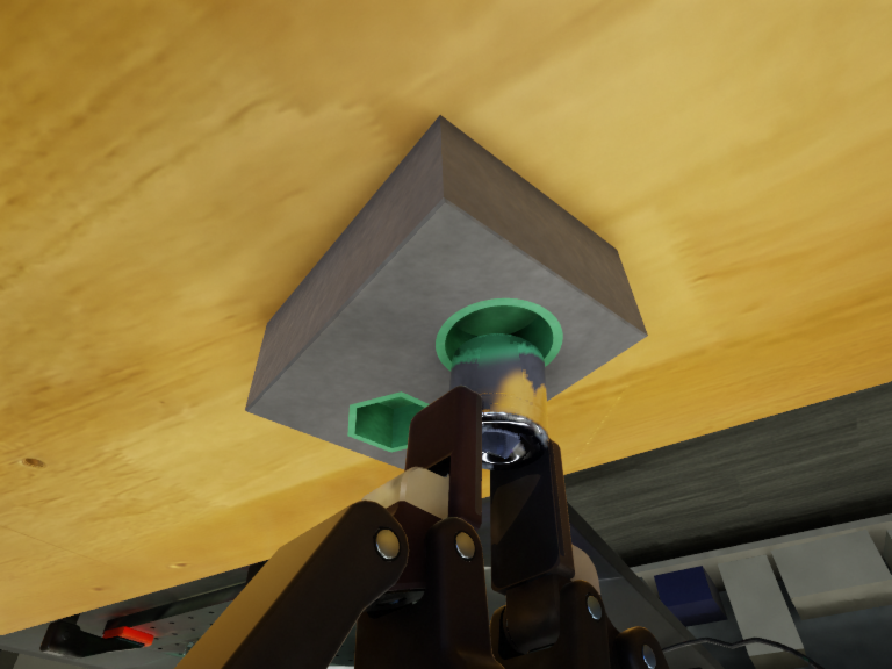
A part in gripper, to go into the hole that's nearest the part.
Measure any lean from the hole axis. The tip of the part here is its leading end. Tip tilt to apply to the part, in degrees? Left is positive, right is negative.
+6°
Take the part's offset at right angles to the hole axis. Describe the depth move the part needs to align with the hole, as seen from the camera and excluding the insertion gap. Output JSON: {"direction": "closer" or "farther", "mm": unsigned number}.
{"direction": "closer", "mm": 7.2}
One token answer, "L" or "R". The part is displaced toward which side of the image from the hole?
L
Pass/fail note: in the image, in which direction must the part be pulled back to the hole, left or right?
Right
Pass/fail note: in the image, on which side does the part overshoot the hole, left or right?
Left
